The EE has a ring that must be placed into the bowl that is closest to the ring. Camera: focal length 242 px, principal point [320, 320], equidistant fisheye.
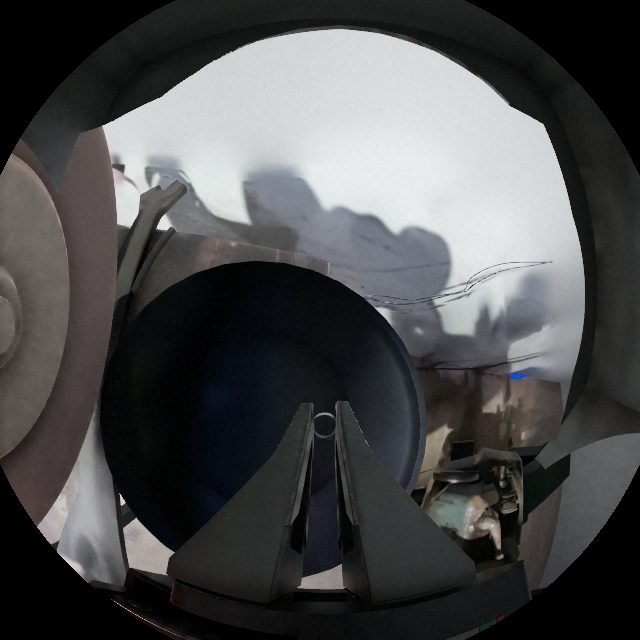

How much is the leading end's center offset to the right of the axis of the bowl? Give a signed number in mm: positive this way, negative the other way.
+24.8
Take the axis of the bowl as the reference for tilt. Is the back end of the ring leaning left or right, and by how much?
Left, 15.5°
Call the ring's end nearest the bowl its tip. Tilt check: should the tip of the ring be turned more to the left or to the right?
left
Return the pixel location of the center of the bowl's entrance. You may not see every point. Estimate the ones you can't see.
[267, 425]
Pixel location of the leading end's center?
[324, 425]
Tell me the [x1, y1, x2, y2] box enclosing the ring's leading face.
[311, 412, 337, 437]
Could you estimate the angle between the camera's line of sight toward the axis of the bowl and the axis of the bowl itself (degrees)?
3.3 deg
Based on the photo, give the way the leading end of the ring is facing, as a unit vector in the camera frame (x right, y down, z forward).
[0.02, 0.22, 0.98]
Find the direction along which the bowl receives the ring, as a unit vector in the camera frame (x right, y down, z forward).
[-0.25, 0.38, 0.89]
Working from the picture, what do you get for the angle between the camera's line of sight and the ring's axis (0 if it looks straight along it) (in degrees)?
12.3 deg
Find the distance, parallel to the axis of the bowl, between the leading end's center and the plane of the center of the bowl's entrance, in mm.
Hard to tell from nearly end-on: about 15 to 28 mm. A side view would help.
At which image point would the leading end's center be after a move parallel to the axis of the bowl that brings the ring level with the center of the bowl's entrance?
[315, 424]
